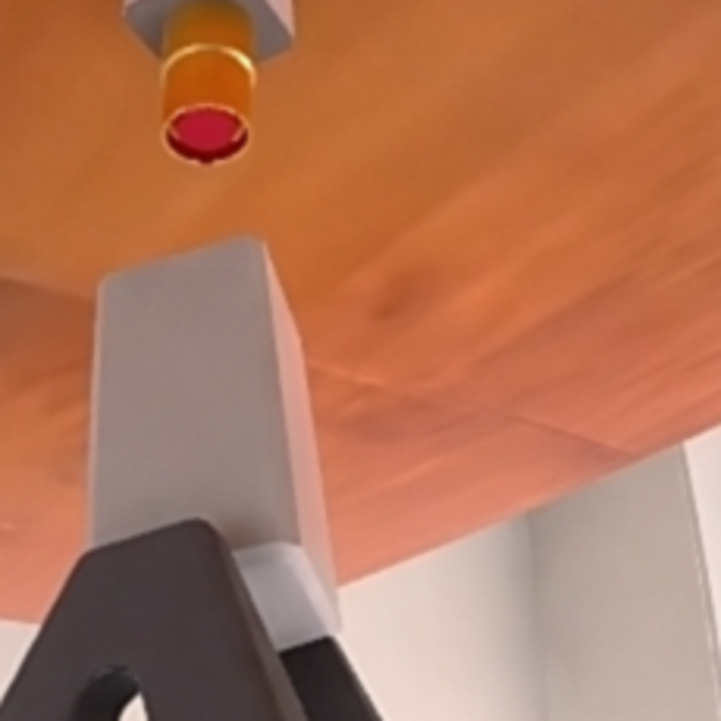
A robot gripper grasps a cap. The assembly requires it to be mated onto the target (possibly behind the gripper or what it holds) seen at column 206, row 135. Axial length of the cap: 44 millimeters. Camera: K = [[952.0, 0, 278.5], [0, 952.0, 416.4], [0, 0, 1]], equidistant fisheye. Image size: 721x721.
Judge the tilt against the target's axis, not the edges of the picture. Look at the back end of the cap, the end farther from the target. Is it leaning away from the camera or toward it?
Toward it

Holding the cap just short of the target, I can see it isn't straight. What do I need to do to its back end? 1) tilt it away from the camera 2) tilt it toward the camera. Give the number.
1

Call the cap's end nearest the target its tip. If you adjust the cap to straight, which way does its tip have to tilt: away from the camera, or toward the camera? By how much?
Toward the camera, 15 degrees

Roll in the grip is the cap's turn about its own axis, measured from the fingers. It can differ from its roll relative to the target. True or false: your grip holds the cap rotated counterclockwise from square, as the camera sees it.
False

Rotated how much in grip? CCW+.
-13°

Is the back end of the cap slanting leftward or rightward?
It slants rightward.

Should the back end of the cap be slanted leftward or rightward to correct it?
It should be slanted leftward.

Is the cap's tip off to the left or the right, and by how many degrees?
The left, 3°
